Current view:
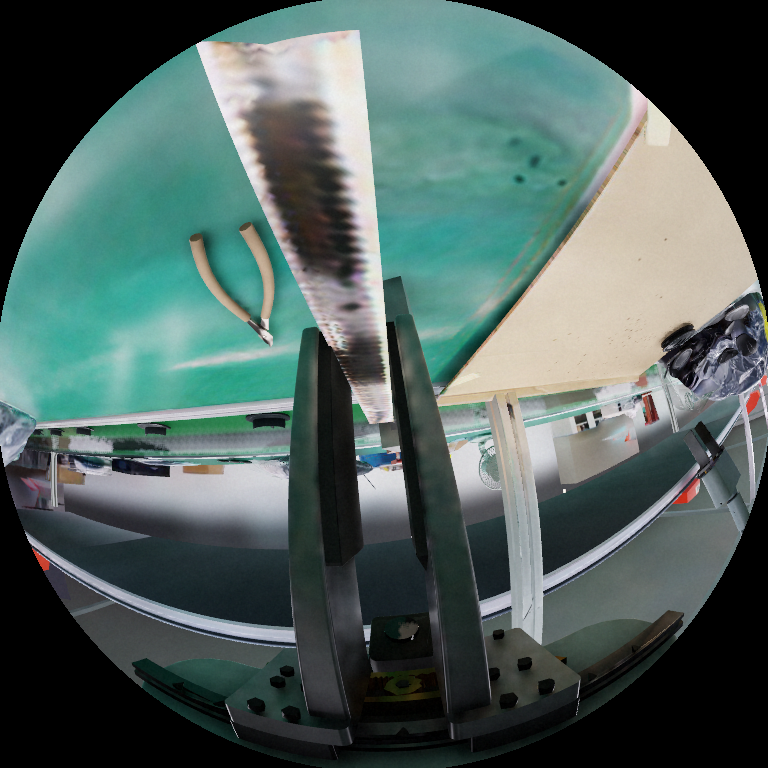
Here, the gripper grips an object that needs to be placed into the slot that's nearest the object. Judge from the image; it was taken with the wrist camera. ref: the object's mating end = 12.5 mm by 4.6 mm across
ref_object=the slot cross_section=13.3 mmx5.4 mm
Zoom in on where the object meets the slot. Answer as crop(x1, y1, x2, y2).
crop(300, 340, 430, 470)
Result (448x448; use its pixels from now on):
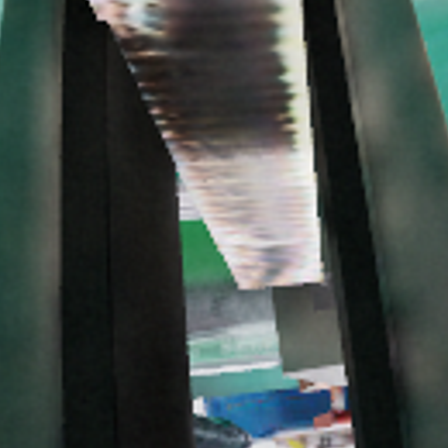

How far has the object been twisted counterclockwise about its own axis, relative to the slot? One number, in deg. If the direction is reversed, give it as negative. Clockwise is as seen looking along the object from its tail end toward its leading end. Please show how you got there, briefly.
Across its leading end, its midline runs from (240, 276) to (320, 266)
Matched to the slot, that would run from (240, 276) to (320, 265)
So it's rolled about 1° clockwise
=> -1

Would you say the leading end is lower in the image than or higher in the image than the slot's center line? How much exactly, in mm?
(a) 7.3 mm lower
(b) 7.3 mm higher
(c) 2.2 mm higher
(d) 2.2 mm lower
c

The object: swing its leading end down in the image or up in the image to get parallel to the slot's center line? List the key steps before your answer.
Leading end at (280, 271)
50 mm back along its center line: (249, 146)
If it were straight, that would be at (142, 188)
The difference has a component of 37.5 px up in the image
At about 9.88 px/mm, that's 37.5 / 9.88 = 3.8 mm
Its tail end leans asin(3.8 / 50) = 4° that way, so its leading end points down in the image
=> up

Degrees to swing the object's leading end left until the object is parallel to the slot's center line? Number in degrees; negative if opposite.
-12

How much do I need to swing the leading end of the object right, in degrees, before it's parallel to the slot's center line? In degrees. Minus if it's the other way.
12
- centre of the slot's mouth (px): (354, 285)
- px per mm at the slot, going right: 6.6
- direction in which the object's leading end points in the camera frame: [0.05, 0.36, 0.93]

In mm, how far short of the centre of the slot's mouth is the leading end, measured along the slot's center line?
Can't tell exactly from nearly end-on: about 0 to 11 mm. A side view would settle it.
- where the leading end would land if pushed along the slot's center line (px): (285, 274)
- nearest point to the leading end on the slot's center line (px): (350, 282)
